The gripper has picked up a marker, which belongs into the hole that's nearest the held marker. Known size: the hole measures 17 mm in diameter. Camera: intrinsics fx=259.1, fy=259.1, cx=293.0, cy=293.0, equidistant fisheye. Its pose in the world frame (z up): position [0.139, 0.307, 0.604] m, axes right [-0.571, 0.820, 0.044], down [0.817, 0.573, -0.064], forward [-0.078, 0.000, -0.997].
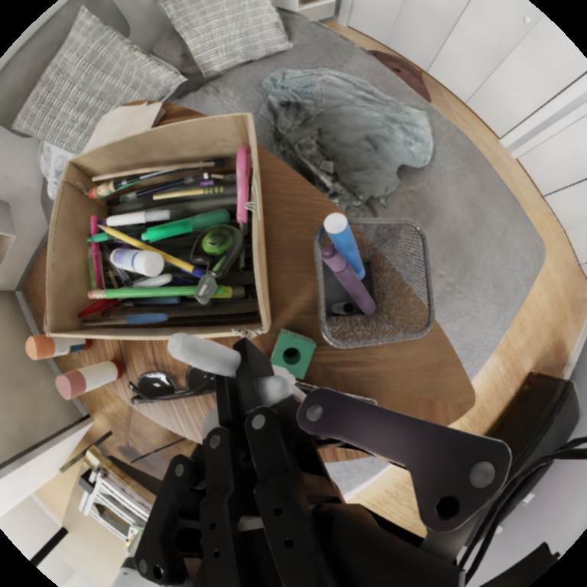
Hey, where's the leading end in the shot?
(295, 381)
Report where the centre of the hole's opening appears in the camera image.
(291, 356)
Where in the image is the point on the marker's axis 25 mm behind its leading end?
(280, 377)
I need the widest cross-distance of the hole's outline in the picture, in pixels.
18 px
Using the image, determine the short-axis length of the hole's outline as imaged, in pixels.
17 px
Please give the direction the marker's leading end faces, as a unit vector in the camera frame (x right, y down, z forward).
[0.35, 0.40, 0.85]
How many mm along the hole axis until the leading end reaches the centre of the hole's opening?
Unclear from nearly end-on: about 61 to 87 mm. A side view would help.
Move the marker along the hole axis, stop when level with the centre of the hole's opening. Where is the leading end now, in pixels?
(291, 361)
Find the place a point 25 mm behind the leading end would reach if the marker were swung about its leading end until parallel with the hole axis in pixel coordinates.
(297, 393)
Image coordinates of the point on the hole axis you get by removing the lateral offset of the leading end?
(295, 374)
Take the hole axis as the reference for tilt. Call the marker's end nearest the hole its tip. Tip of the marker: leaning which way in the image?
Right
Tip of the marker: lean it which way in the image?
Left
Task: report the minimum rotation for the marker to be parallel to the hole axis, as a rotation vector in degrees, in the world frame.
[-31, 4, 0]
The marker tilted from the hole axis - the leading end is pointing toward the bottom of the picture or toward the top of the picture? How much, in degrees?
down, 20.1°
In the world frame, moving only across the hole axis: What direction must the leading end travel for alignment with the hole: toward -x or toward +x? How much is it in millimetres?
-x, 4.3 mm
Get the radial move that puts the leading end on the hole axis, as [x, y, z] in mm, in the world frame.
[-4.3, -2.3, 0.0]
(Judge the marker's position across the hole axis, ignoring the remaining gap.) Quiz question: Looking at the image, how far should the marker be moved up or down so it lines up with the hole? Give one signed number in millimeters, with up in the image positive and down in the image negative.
+4.8 mm
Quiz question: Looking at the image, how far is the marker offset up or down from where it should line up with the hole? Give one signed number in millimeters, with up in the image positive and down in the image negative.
-4.8 mm
